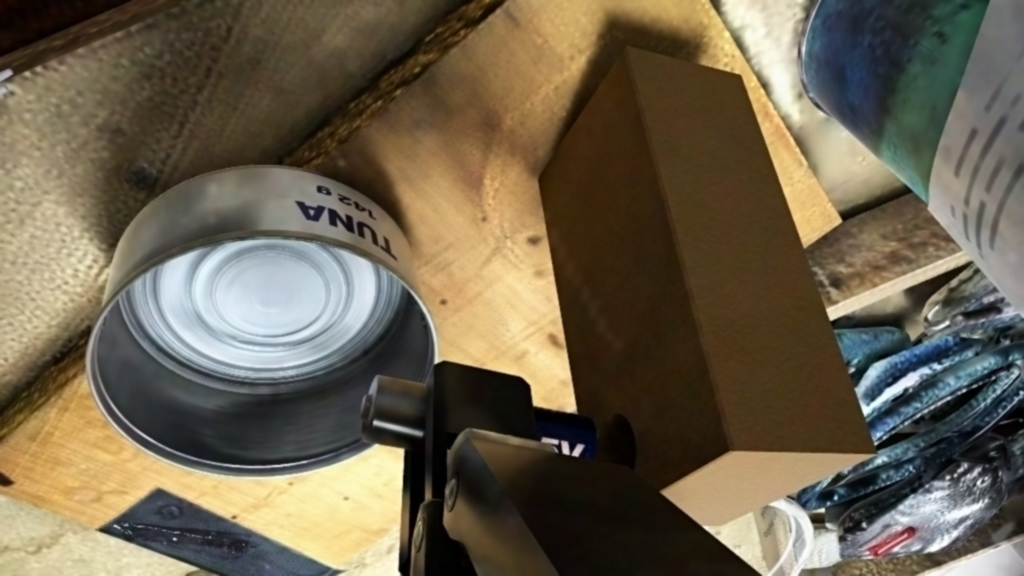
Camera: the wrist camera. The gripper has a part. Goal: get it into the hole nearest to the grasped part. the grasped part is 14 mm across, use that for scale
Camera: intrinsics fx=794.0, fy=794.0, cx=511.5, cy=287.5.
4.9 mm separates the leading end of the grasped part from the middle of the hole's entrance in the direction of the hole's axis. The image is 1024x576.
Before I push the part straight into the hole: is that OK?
Not yet. Swing the part's back end 8 deg down in the image and 6 deg toward the camera, pivoting on its leading end. Move the part 5.3 mm toward the camera. Then slide it straight in.
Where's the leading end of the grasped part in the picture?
(584, 447)
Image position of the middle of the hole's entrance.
(616, 450)
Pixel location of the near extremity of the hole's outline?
(636, 451)
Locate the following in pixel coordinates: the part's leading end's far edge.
(572, 448)
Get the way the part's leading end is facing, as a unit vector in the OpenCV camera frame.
[0.94, 0.22, 0.27]
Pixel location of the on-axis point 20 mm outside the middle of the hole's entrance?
(533, 449)
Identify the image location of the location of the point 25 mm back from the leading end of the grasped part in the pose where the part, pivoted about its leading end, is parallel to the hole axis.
(480, 445)
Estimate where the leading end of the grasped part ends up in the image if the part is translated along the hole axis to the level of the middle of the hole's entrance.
(603, 448)
